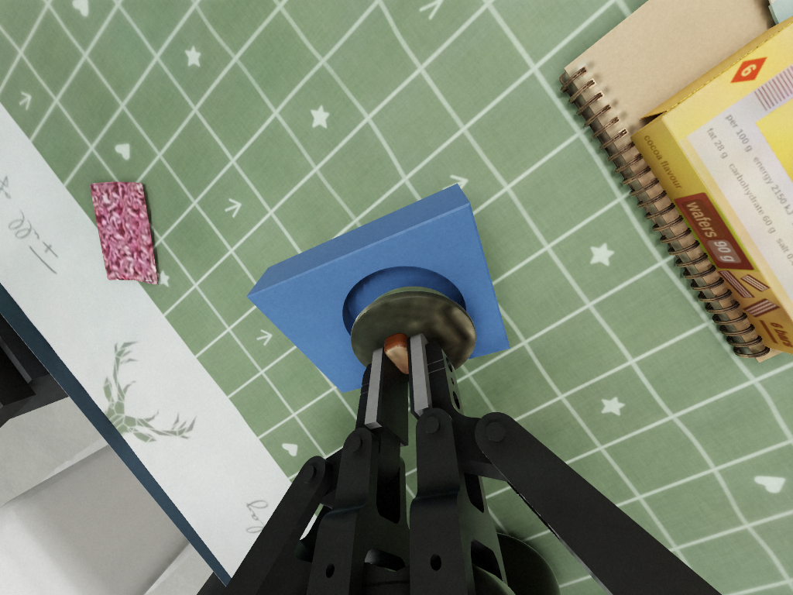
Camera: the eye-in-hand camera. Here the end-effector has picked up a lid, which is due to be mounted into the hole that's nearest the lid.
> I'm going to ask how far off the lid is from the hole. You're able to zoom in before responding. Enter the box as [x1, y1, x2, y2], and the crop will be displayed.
[300, 210, 520, 430]
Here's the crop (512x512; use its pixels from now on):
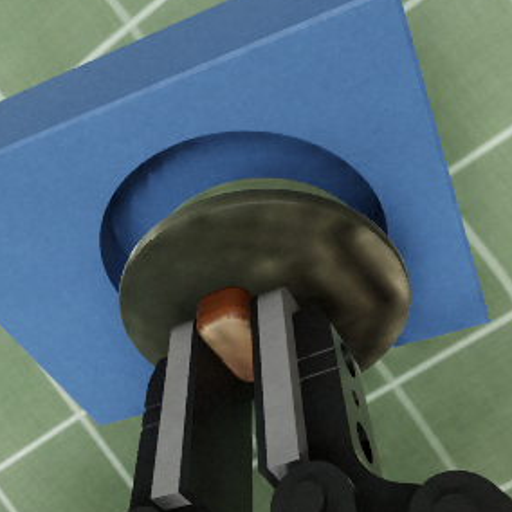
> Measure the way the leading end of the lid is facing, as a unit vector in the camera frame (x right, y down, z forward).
[0.02, -0.61, 0.79]
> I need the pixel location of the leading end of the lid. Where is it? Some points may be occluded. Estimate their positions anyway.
[261, 266]
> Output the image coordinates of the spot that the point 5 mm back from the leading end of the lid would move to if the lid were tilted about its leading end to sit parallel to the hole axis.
[262, 283]
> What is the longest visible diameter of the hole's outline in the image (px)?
289
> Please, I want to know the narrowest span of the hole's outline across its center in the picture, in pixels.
215
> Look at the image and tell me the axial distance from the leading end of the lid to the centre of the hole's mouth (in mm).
1
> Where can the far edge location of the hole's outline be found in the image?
[248, 347]
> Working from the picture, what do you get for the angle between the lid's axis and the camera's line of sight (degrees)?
44
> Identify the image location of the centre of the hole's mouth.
[243, 254]
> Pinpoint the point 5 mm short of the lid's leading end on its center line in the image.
[262, 283]
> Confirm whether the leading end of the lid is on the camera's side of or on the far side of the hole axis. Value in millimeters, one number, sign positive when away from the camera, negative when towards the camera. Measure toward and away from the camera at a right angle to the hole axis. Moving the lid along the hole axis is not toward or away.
+3
